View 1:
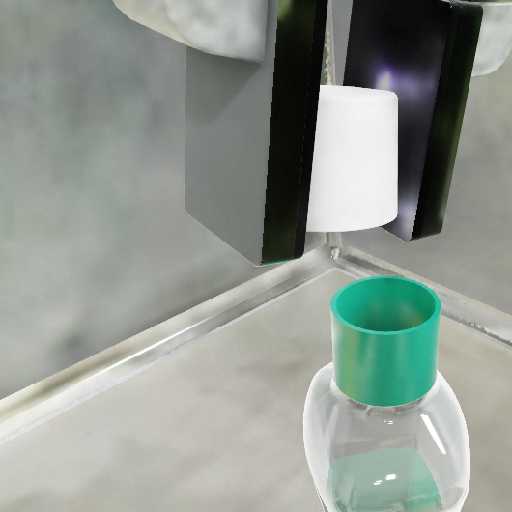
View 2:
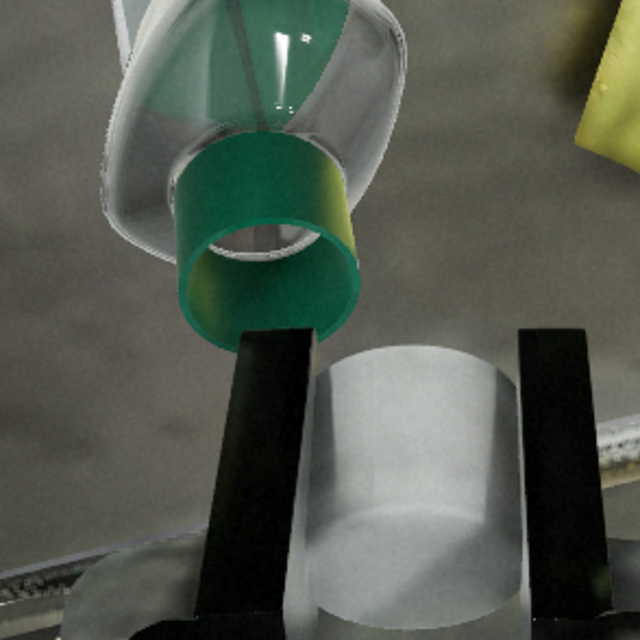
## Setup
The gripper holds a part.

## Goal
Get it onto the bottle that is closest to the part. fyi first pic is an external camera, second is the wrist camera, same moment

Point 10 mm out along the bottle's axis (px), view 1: (386, 255)
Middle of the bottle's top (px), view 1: (386, 303)
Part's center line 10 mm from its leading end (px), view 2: (411, 496)
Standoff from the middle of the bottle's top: 22 mm
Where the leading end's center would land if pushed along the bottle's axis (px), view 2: (384, 277)
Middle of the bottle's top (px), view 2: (270, 289)
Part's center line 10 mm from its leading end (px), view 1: (322, 149)
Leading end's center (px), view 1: (323, 213)
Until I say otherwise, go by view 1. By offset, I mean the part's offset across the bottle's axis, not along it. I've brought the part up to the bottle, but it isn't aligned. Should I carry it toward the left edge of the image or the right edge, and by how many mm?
The right edge, 10 mm
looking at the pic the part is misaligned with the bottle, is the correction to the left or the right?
to the right
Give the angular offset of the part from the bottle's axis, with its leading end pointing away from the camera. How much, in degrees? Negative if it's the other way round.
-12
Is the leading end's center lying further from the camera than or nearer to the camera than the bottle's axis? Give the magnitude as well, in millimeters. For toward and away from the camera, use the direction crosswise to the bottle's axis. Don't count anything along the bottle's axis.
8 mm nearer
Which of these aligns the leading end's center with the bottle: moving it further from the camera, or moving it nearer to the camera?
Further
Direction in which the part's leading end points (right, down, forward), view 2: [-0.03, -0.75, 0.66]
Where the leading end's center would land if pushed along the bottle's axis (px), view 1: (328, 327)
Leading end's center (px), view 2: (411, 412)
